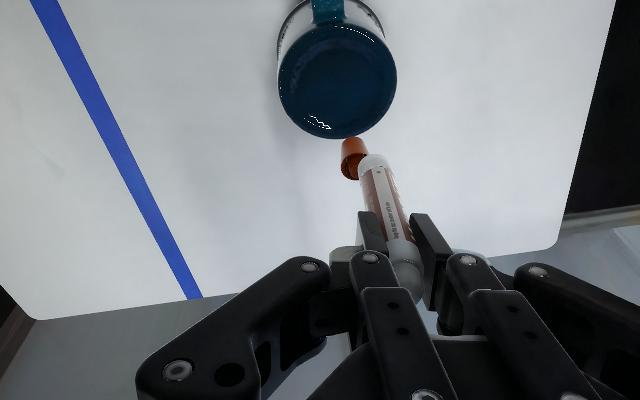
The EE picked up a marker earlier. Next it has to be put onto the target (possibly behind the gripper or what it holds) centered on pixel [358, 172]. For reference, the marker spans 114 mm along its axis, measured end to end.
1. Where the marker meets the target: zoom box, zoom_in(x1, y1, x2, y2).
zoom_in(310, 130, 410, 230)
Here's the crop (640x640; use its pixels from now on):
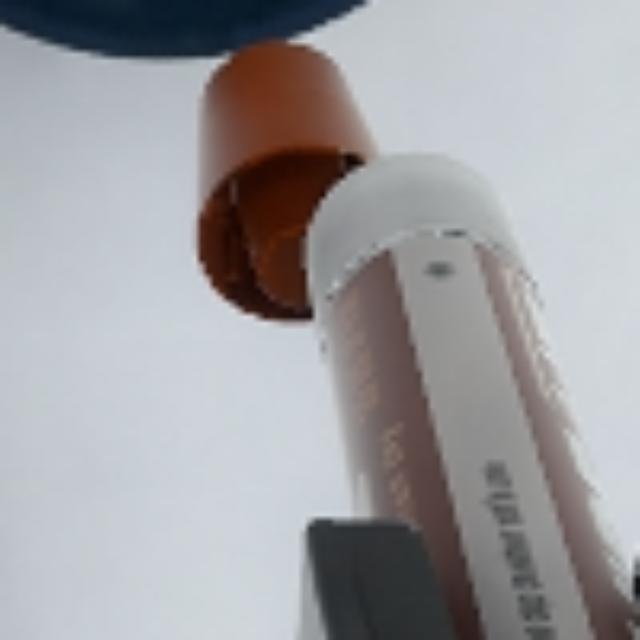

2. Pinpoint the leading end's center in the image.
[409, 248]

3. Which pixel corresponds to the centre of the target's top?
[308, 271]

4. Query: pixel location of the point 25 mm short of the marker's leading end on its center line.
[444, 382]

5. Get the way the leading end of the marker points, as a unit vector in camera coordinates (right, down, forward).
[0.01, -0.48, 0.88]

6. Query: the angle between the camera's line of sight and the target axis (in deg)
33

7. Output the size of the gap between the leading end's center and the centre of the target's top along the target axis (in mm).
2.4

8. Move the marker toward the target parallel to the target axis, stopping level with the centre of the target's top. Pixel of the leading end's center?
[405, 233]

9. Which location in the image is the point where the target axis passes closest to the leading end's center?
[311, 286]

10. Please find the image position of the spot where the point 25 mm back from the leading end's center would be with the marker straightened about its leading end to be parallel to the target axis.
[454, 419]

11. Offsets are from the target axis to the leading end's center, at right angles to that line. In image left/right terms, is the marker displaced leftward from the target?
No

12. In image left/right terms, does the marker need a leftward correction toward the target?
Yes

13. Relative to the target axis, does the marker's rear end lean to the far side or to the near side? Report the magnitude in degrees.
8° to the near side

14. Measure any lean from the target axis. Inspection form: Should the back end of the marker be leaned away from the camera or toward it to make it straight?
The back end should be leaned 8° away from the camera.
